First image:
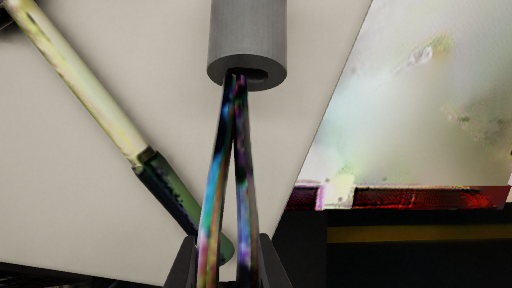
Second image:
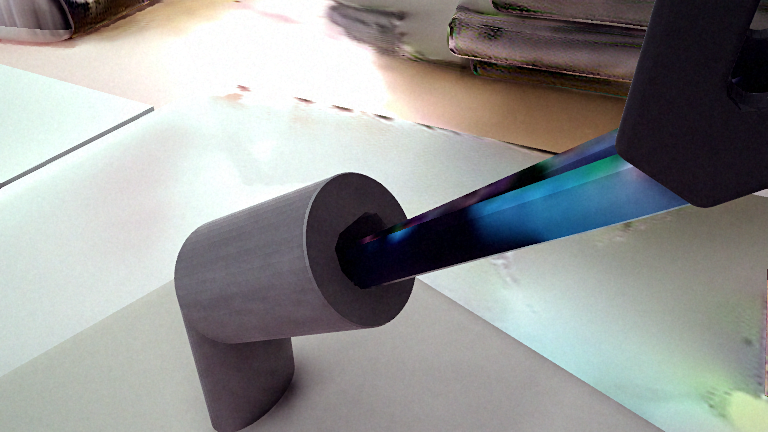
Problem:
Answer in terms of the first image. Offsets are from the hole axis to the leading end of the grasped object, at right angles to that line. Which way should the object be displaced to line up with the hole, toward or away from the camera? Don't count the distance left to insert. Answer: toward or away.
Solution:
toward
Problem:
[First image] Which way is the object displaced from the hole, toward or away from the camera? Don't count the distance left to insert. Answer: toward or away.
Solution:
away
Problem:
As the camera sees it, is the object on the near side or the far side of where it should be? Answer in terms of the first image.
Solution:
the far side
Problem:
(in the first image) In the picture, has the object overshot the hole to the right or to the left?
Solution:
It has overshot to the left.
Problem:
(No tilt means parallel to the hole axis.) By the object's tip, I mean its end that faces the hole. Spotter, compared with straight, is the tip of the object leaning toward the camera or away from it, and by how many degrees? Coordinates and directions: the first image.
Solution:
Away from the camera, 6°
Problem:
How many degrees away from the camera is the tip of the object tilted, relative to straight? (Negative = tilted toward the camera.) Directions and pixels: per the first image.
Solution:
6°
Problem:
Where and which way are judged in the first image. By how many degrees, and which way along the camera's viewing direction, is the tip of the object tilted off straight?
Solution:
6° away from the camera
